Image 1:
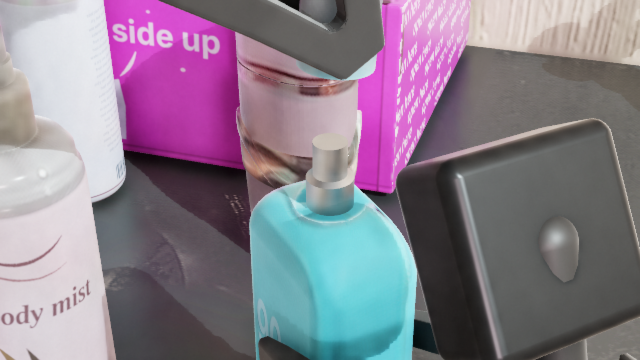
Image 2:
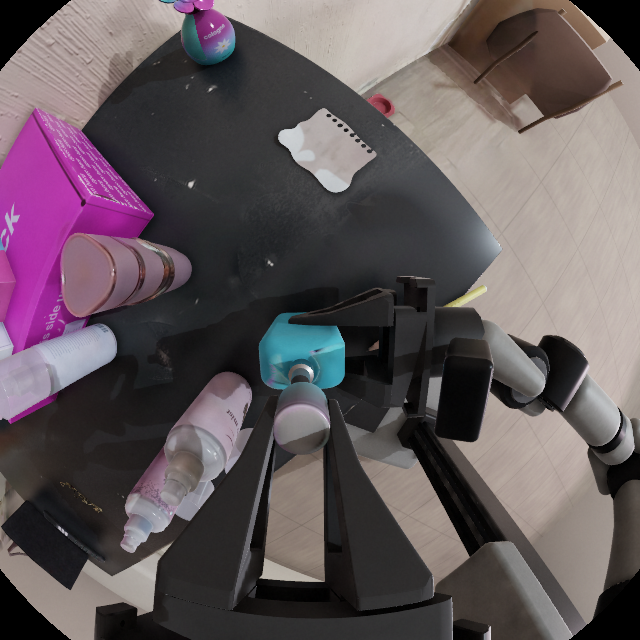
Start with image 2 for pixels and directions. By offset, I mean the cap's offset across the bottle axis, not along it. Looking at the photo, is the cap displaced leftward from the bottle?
No
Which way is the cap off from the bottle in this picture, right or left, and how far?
Right, 1.6 mm
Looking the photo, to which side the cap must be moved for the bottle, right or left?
Left
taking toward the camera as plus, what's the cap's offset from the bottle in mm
+0.8 mm
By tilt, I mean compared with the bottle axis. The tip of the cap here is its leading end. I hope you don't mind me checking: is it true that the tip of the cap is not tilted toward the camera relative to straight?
Yes
